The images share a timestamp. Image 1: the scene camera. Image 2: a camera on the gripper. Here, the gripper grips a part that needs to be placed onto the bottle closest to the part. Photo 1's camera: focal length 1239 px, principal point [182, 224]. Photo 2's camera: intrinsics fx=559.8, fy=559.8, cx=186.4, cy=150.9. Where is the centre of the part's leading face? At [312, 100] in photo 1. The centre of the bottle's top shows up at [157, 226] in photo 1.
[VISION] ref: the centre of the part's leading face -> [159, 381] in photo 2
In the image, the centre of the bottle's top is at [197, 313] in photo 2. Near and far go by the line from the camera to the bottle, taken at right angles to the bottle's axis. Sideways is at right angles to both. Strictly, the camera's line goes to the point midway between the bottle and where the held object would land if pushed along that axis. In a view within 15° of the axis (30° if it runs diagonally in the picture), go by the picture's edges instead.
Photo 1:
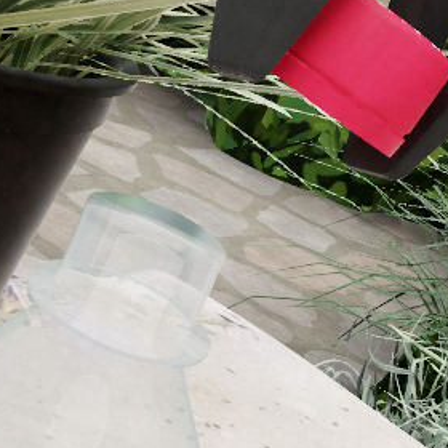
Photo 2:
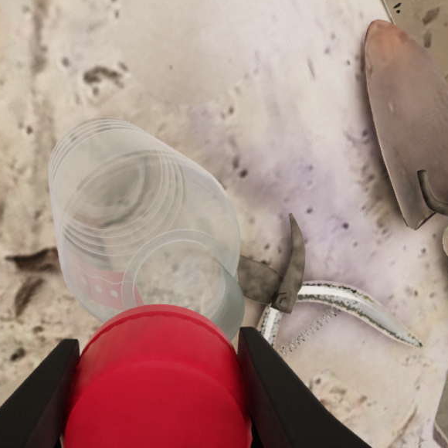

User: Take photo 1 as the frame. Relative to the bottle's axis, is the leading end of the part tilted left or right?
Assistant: Left
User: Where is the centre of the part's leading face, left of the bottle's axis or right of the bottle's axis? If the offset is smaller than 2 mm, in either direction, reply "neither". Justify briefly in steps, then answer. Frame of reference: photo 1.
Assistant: Leading end at [312, 100], bottle at [157, 226]
Gap along the axis ≈ 28.7 mm
Pushed straight on, it lands at [241, 251]
Its miss has a component of 87.1 px right
Scale that way ≈ 5.94 px/mm
Offset = 87.1 / 5.94 = 14.7 mm
Answer: Right
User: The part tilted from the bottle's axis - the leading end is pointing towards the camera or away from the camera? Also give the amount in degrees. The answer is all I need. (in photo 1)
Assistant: Towards, 8°
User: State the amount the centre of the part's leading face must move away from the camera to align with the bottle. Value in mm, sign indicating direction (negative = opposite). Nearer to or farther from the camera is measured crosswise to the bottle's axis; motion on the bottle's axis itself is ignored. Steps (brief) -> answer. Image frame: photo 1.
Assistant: Photo 1: leading end at [312, 100], bottle at [157, 226]
Photo 2: leading end at [159, 381], bottle at [197, 313]
Let g be the gap along the axis, d the offset away from photo 1's camera, and s the offset to the right in photo 1
s ≈ 14.6 mm
In photo 1 it looks 29.3 mm out along the axis: 0.96 g + 0.3 d - 0.01 s = 29.3
In photo 2 it looks -13.3 mm across the axis (right is positive): -0.87 d - 0.5 s = -13.3
Solving: g = 28.5 mm, d = 6.9 mm
Answer: -6.9
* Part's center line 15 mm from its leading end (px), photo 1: [367, 24]
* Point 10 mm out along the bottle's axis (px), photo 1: [180, 173]
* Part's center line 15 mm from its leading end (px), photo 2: [156, 433]
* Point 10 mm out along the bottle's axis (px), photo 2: [209, 331]
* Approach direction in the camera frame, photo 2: [-0.26, -0.15, 0.95]
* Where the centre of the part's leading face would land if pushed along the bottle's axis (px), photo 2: [133, 316]
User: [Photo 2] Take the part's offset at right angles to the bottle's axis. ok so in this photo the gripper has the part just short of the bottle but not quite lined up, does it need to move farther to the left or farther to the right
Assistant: farther to the right
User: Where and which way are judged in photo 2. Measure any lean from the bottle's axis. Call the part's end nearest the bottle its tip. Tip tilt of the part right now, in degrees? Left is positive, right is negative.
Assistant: -13°
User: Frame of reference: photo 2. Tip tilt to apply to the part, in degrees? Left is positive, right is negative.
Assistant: +13°
